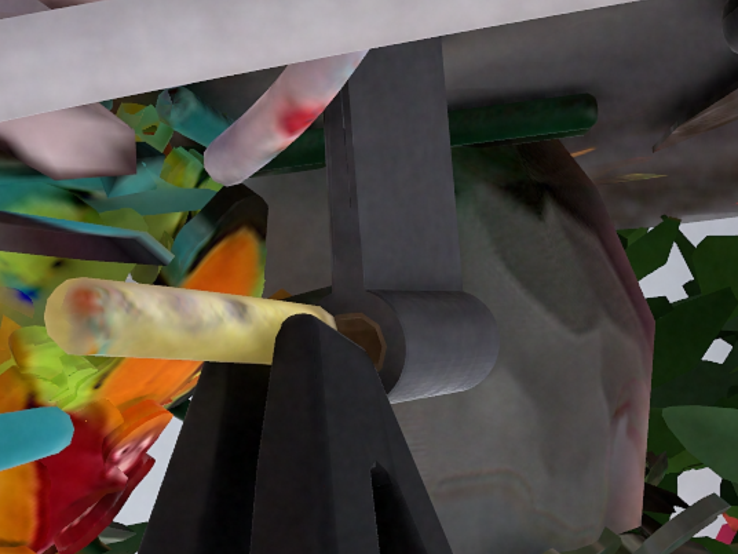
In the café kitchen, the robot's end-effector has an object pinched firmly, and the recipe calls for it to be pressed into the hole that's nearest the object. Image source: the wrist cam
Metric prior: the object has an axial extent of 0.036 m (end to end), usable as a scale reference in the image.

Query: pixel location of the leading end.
(322, 337)

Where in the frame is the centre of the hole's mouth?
(350, 348)

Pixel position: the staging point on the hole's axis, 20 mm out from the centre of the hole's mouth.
(261, 356)

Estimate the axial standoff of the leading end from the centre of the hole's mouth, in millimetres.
13

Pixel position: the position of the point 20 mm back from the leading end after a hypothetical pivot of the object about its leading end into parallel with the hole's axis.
(218, 343)

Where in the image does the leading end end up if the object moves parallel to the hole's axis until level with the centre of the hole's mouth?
(375, 334)

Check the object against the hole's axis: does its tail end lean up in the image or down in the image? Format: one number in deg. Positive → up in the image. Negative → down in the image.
+5

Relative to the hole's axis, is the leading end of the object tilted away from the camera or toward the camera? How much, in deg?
8° toward

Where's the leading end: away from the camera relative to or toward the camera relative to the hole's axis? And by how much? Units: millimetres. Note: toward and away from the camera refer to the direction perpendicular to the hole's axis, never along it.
3 mm toward

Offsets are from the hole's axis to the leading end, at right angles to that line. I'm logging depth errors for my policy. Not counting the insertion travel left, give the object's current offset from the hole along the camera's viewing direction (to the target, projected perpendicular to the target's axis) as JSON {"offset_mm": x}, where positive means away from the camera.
{"offset_mm": -3}

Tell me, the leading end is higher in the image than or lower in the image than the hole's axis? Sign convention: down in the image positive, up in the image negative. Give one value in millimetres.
-1

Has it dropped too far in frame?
No

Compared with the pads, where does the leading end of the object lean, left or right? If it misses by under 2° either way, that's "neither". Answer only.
Right

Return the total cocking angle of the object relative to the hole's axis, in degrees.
9
